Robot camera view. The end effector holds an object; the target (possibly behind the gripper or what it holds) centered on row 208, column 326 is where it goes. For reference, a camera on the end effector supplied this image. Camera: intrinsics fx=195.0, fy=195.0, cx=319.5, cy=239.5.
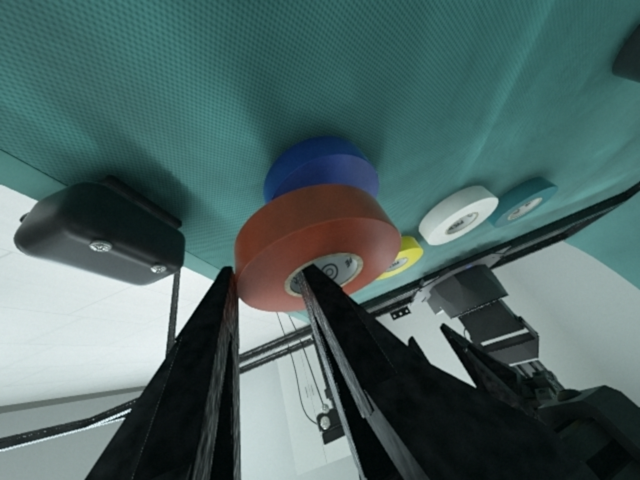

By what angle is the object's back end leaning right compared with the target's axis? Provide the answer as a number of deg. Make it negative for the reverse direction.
-0.6

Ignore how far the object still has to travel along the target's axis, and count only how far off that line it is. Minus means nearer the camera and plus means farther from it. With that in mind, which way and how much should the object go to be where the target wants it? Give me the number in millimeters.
+10.8 mm

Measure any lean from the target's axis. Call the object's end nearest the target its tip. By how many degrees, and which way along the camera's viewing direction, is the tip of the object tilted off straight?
2.7° away from the camera

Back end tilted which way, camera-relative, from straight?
Toward the camera.

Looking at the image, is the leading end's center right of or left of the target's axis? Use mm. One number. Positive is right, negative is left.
-15.0

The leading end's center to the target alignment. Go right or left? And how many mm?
Right, 15.0 mm

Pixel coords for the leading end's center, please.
(313, 245)

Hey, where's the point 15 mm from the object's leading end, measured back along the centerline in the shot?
(322, 270)

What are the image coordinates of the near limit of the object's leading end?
(284, 192)

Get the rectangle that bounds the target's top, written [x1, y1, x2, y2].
[267, 153, 379, 243]

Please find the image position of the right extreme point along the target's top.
(380, 184)

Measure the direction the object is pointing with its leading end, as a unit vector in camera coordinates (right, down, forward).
[-0.29, -0.76, 0.58]

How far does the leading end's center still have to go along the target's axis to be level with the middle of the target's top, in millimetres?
28.7 mm

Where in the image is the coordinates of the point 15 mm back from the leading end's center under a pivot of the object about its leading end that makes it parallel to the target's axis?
(323, 270)

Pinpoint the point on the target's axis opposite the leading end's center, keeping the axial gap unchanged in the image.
(343, 243)

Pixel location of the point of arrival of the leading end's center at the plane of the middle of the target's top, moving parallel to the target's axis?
(299, 207)
